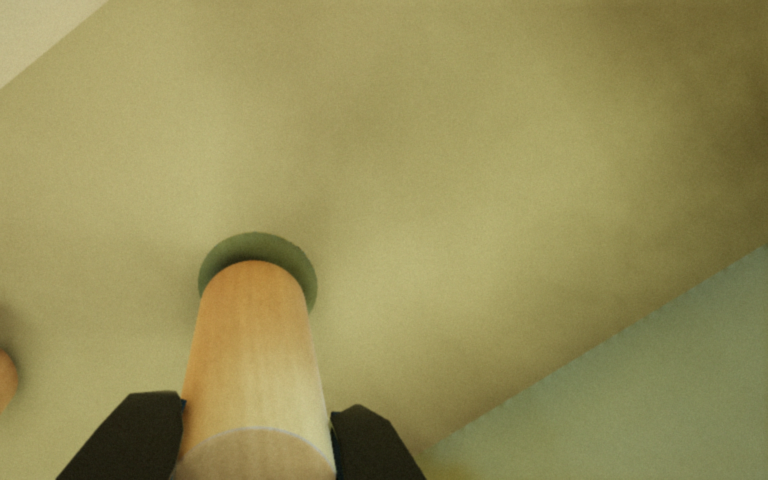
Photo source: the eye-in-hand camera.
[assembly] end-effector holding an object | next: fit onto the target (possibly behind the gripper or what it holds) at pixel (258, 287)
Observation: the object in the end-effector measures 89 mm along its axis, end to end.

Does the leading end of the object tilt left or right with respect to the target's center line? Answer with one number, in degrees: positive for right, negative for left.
-5

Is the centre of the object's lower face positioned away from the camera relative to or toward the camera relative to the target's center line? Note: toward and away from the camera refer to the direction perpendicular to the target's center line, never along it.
away

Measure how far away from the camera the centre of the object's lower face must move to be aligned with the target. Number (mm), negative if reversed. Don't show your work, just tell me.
-3.6

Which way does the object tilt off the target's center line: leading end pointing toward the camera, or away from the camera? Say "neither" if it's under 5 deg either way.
away

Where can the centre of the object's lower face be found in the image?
(253, 309)

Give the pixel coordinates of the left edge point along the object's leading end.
(201, 299)

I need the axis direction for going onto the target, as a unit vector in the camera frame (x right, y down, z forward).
[-0.05, -0.39, 0.92]

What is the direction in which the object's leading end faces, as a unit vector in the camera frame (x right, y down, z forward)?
[-0.17, -0.27, 0.95]

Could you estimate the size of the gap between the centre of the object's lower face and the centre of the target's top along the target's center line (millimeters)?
6.7 mm

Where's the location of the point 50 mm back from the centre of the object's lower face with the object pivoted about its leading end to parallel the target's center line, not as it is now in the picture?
(226, 421)

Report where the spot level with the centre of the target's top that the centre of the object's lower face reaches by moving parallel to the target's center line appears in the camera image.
(256, 298)
